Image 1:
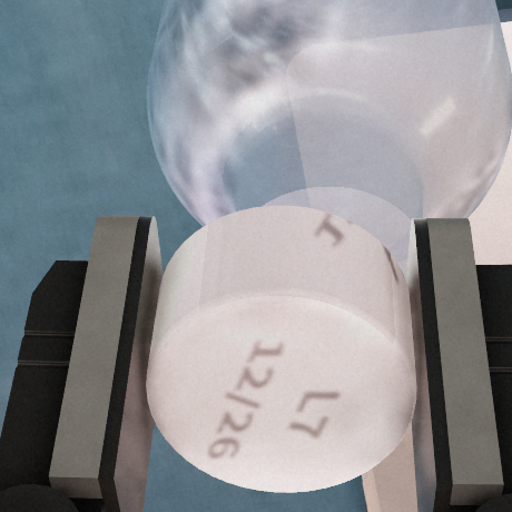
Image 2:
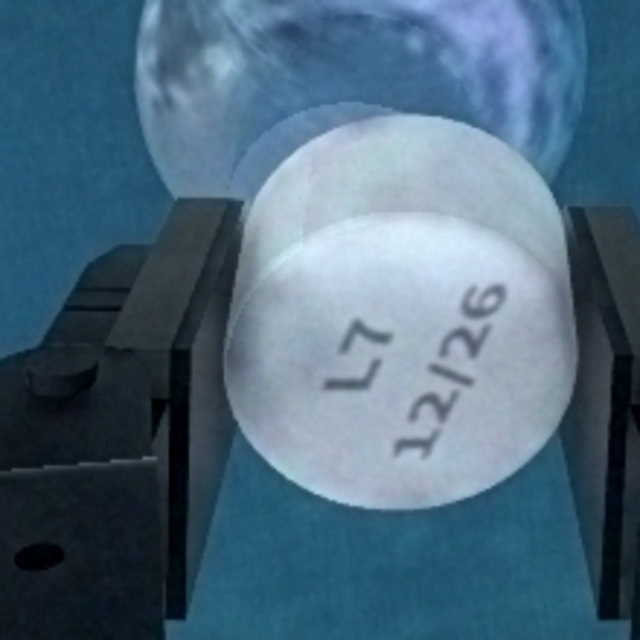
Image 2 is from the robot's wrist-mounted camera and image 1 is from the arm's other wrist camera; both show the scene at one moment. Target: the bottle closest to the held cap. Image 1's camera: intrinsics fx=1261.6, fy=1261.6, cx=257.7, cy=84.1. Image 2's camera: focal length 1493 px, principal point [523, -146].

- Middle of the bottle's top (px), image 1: [328, 262]
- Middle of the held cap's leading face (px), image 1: [284, 306]
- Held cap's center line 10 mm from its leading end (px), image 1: [281, 360]
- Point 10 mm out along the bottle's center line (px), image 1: [328, 316]
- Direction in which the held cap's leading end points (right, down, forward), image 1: [0.05, -0.50, 0.86]
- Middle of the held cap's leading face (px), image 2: [405, 256]
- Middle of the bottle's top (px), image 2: [350, 217]
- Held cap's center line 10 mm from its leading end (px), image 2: [404, 319]
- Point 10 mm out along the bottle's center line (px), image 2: [347, 268]
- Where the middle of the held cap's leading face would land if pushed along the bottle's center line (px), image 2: [405, 216]
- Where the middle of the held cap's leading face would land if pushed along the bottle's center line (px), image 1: [286, 263]
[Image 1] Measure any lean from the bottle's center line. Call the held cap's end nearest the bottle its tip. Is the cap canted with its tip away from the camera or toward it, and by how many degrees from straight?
Tip away from the camera, 4°
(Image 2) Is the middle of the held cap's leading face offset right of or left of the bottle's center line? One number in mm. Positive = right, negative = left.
6
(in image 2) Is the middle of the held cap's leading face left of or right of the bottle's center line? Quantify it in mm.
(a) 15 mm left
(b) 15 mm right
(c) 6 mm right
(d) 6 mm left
c
